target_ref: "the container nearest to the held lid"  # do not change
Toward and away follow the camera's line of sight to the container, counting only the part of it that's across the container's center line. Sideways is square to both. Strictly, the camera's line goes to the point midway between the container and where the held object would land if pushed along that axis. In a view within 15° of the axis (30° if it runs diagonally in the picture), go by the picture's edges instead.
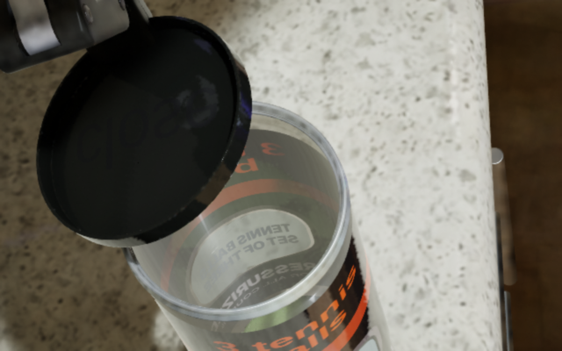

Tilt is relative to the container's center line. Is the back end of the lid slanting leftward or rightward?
It slants leftward.

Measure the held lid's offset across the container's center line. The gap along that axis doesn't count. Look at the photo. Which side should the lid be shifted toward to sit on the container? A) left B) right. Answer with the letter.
B

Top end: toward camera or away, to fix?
toward

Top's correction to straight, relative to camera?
10° toward the camera.

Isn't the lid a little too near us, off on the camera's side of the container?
No

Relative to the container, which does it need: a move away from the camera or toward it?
toward
